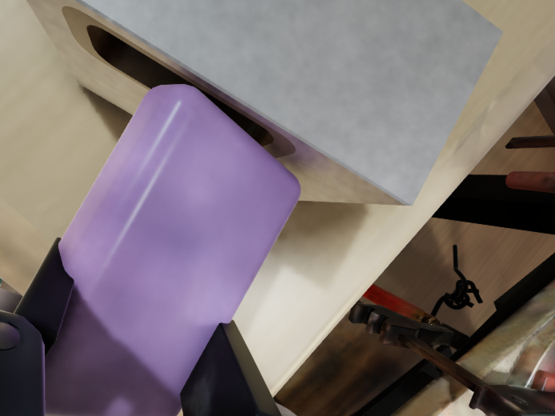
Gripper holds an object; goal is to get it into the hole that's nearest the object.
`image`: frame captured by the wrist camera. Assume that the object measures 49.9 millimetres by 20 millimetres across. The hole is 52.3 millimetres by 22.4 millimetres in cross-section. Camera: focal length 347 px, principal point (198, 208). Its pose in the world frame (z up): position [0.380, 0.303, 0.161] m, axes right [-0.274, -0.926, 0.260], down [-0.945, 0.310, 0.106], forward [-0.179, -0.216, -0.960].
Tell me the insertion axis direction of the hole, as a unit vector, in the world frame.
[0.69, -0.72, 0.00]
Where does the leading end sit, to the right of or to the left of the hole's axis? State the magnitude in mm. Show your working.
Leading end at (238, 134), hole at (181, 94)
Gap along the axis ≈ 2.1 mm
Pushed straight in, it lands at (242, 127)
Its miss has a component of 69.2 px to the right
Scale that way ≈ 3.87 px/mm
Offset = 69.2 / 3.87 = 17.9 mm
Answer: right, 17.9 mm
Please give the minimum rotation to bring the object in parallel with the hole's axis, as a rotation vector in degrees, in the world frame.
[0, 0, 1]
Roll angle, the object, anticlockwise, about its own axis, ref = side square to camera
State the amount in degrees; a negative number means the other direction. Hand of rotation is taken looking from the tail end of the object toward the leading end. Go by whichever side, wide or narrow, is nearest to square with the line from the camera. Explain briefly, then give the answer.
Across its leading end, its midline runs from (174, 78) to (286, 176)
Square to the camera, that would run from (162, 91) to (314, 178)
So it's rolled about 36° clockwise
Answer: -36
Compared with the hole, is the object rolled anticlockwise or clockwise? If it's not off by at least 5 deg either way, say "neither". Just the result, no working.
clockwise
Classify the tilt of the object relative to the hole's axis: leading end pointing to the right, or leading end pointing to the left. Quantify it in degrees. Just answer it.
right, 1 deg
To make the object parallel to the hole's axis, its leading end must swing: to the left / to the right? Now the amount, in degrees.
left, 1 deg
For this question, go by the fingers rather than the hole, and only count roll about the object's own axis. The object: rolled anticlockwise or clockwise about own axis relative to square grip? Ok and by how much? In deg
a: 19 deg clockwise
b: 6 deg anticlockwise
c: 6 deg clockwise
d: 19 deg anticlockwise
a
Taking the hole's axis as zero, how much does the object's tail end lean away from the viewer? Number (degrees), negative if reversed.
0
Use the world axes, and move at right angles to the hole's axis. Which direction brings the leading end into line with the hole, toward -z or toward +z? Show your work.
Move to the right ≈ -17.9 mm, along [-0.71, -0.68, 0.18]
Move away from the viewer ≈ 1.6 mm, along [-0.13, -0.13, -0.98]
z: -17.9 × 0.18 + 1.6 × -0.98 = -4.8 mm
Answer: -z
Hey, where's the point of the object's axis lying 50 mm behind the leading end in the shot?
(142, 303)
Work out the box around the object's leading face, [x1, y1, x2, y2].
[158, 77, 306, 181]
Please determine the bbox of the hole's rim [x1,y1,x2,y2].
[81, 15, 281, 150]
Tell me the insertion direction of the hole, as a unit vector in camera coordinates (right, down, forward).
[0.48, -0.88, 0.03]
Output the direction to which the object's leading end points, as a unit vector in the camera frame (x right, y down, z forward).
[0.50, -0.87, 0.03]
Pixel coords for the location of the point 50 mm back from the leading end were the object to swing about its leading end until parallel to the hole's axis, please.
(145, 305)
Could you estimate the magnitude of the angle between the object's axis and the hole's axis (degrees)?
1 deg
